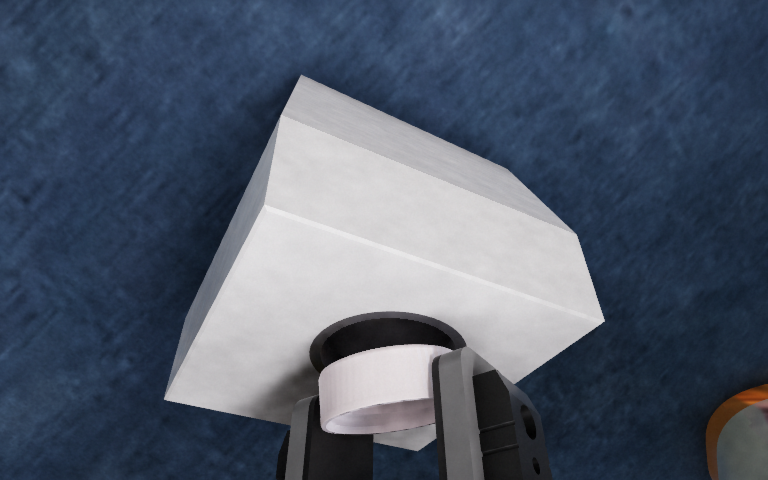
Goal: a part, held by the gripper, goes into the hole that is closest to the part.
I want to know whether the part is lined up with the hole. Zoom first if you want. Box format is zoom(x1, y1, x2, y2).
zoom(270, 190, 560, 480)
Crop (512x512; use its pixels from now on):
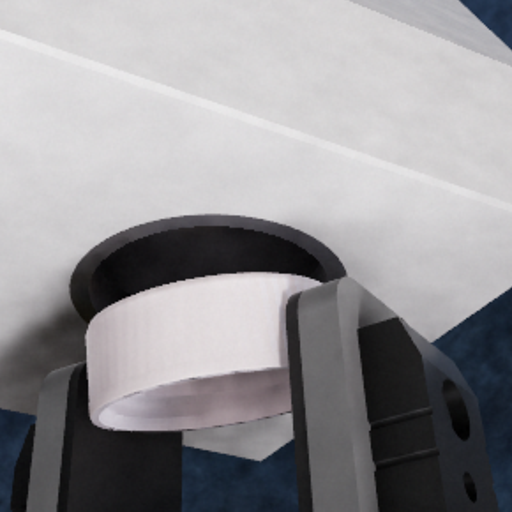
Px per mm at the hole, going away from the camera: 3.8
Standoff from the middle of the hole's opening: 6.6 mm
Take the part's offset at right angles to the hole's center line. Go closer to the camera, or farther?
Farther.
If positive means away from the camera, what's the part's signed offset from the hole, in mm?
-7.0 mm
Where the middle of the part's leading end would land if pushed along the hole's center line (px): [209, 266]
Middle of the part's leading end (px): [209, 311]
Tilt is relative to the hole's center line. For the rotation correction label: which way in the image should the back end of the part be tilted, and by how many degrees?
Left, 7°
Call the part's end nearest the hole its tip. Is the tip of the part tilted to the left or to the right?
The tip is tilted to the left.
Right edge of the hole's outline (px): [329, 292]
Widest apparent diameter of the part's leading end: 251 px
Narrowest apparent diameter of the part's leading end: 71 px
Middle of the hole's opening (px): [209, 294]
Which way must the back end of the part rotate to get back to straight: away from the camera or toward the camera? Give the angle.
Toward the camera, 13°
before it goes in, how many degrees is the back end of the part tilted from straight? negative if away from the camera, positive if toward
-13°
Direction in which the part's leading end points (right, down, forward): [-0.14, -0.87, 0.48]
